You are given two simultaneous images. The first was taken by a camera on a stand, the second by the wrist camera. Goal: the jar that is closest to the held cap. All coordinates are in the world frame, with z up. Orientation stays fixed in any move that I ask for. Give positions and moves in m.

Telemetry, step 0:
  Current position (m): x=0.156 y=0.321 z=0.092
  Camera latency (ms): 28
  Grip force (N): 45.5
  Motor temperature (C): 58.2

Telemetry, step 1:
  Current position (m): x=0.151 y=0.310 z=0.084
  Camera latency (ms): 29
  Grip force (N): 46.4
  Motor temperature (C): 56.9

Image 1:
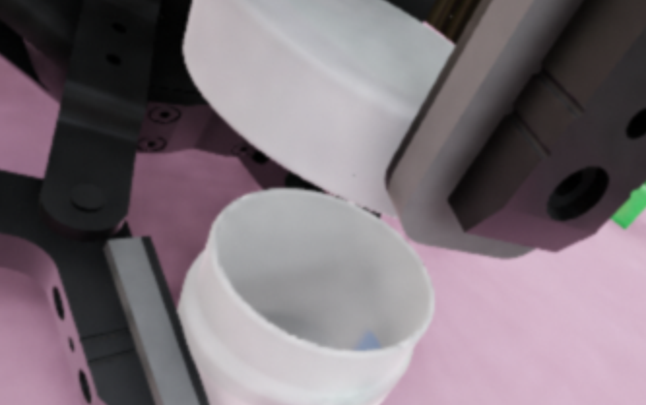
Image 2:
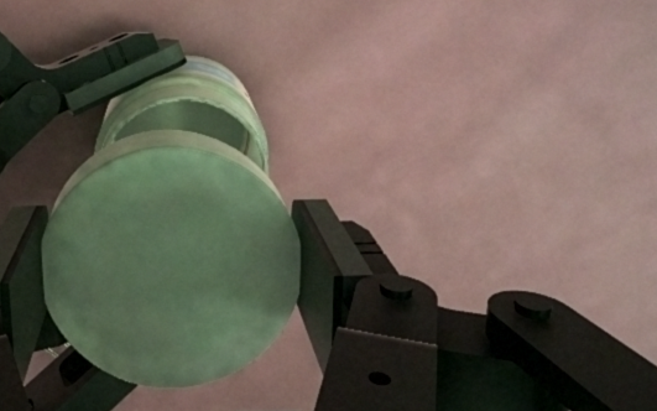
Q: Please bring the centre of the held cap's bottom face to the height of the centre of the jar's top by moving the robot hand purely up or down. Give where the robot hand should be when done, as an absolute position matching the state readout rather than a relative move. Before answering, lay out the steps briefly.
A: Now at x=0.151 y=0.310 z=0.084
Move by x=0.000 y=0.000 z=-0.029
x: 0.151 + 0.000 = 0.151
y: 0.310 + 0.000 = 0.310
z: 0.084 - 0.029 = 0.055
Answer: x=0.151 y=0.310 z=0.055
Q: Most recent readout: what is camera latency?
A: 29 ms
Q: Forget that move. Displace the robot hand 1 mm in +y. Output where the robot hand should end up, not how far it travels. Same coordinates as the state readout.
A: x=0.151 y=0.311 z=0.084
